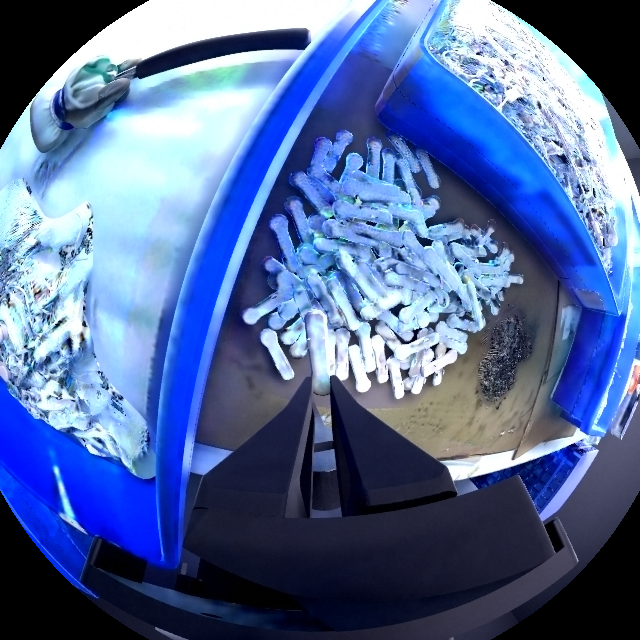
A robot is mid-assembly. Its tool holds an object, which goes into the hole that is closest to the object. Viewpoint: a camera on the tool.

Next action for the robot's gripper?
Twist the object 16.4° anticlockwise, as seen from its rear end. Move the object 4.1 mm to the left. Then slide it straight in.

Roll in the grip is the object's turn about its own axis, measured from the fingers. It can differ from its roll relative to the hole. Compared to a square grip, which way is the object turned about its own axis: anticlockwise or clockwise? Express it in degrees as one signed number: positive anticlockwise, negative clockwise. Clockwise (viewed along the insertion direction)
-7.1

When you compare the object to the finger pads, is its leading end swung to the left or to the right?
right
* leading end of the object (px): (323, 395)
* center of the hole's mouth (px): (320, 446)
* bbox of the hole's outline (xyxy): [304, 440, 336, 453]
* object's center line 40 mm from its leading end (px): (314, 313)
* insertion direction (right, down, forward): [0.09, 0.97, 0.21]
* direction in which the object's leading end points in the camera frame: [0.10, 0.98, 0.20]
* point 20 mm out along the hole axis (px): (317, 417)
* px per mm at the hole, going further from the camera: 1.2
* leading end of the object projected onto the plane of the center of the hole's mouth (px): (328, 445)
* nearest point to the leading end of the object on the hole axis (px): (314, 396)
